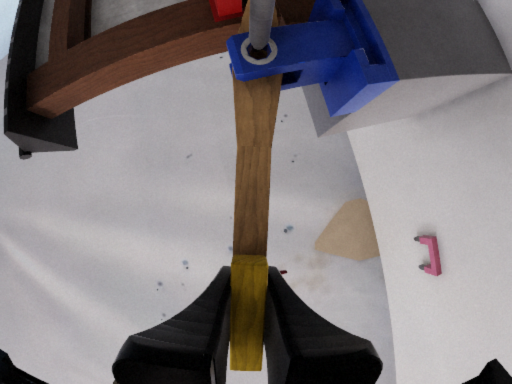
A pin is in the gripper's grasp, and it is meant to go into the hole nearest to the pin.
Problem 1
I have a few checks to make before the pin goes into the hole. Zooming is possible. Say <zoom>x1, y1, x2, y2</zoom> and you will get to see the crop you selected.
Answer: <zoom>210, 0, 310, 100</zoom>
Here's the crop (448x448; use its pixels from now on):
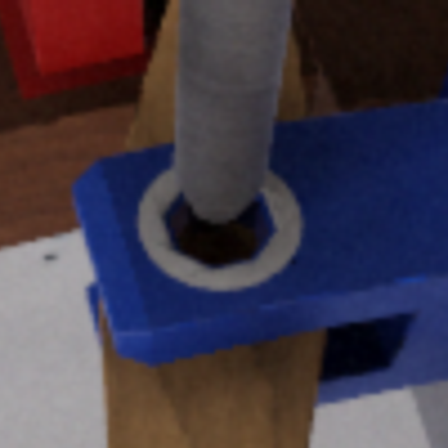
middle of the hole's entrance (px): x=219, y=220
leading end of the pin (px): x=216, y=204
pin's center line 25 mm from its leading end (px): x=234, y=17
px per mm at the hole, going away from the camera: 8.9
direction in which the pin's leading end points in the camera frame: [-0.04, 0.07, 1.00]
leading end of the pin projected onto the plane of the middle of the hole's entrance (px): x=215, y=214
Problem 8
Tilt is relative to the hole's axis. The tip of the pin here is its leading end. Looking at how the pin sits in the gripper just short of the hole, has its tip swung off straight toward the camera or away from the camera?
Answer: Its tip has swung 4.1° toward the camera.
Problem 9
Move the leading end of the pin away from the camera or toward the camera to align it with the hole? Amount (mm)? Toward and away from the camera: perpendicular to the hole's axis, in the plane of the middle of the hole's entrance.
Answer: toward, 1 mm
